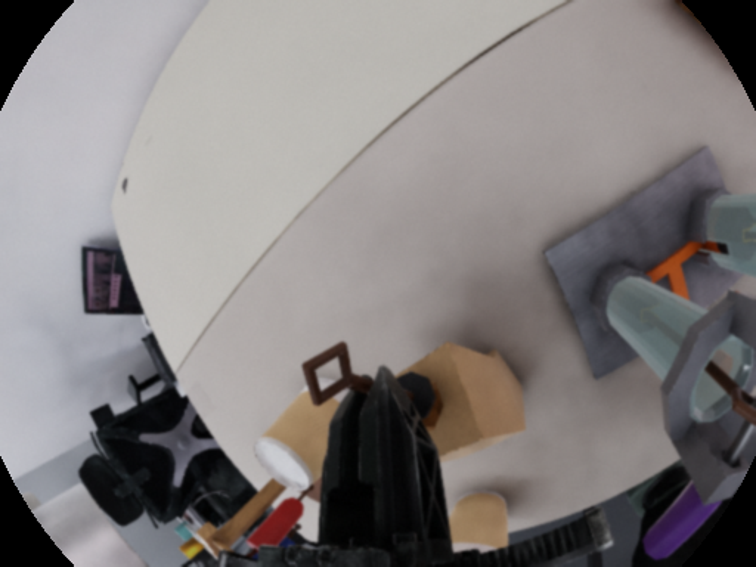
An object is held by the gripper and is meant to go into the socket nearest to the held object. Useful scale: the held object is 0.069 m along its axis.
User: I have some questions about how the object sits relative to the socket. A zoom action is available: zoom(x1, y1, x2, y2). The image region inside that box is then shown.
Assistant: zoom(240, 297, 510, 567)
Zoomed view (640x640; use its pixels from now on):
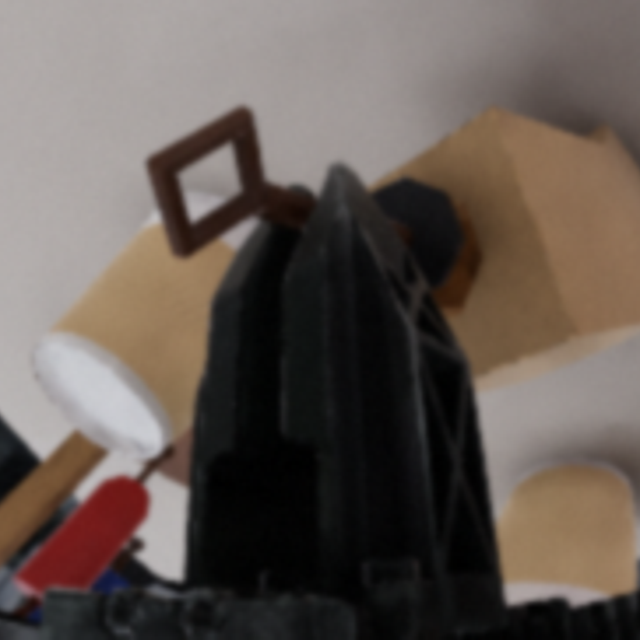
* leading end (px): [407, 240]
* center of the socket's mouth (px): [419, 259]
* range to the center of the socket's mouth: 14.8 cm
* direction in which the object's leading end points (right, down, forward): [0.54, 0.45, 0.71]
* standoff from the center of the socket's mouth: 7.7 mm
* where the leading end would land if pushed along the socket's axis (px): [430, 242]
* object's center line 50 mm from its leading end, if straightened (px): [194, 209]

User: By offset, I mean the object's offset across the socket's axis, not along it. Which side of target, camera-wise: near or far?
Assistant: Near.

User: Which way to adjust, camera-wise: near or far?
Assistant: Far.

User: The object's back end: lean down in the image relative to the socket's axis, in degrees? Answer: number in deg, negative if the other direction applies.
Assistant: -4

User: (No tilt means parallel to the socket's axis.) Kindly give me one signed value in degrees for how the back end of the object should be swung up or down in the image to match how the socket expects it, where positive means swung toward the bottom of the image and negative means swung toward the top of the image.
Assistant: +4°

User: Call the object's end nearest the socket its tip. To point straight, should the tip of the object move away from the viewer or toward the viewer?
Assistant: toward

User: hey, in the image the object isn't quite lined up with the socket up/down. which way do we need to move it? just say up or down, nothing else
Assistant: down
